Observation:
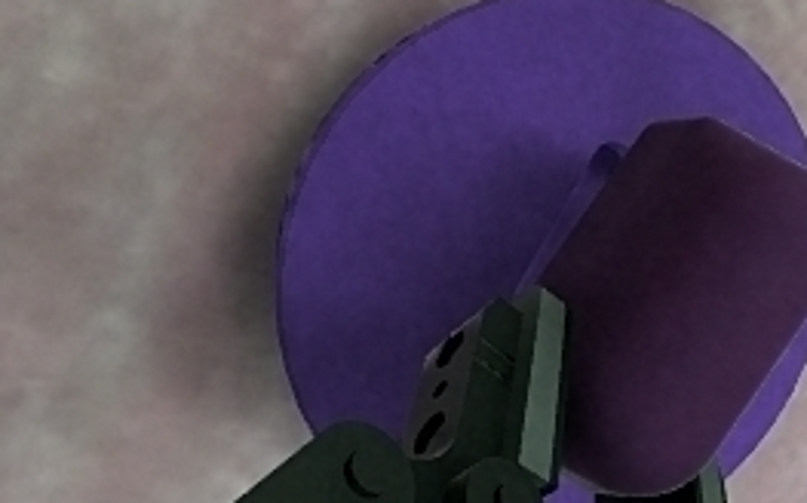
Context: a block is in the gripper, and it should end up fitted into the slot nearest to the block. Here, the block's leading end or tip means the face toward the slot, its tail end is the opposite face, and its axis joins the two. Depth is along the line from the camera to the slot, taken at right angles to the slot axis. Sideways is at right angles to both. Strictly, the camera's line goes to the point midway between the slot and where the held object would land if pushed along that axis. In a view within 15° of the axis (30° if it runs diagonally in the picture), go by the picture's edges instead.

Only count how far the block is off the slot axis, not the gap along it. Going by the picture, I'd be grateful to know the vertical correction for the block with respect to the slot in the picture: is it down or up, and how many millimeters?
Down, 3.5 mm
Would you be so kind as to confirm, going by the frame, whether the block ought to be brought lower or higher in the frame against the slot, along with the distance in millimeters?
Lower, 3.5 mm
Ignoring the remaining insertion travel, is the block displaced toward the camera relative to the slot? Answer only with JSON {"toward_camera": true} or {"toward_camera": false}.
{"toward_camera": true}
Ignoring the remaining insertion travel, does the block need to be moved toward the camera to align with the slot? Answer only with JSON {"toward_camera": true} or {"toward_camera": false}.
{"toward_camera": false}
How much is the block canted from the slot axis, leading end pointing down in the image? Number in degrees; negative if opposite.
5
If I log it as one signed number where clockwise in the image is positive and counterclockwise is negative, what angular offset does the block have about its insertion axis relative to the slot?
8°
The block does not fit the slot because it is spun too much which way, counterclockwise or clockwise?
clockwise
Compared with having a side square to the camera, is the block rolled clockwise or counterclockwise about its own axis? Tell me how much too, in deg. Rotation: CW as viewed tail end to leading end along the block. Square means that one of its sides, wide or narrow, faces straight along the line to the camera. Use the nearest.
Clockwise, 17 degrees
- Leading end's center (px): (609, 291)
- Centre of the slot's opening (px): (582, 294)
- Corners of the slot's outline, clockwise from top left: (606, 132), (704, 199), (560, 445), (454, 395)
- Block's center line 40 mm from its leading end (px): (734, 336)
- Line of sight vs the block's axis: 28 degrees
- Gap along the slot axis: 25.3 mm
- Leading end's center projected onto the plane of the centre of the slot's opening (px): (564, 265)
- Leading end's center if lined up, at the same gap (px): (629, 325)
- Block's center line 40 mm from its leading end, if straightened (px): (719, 355)
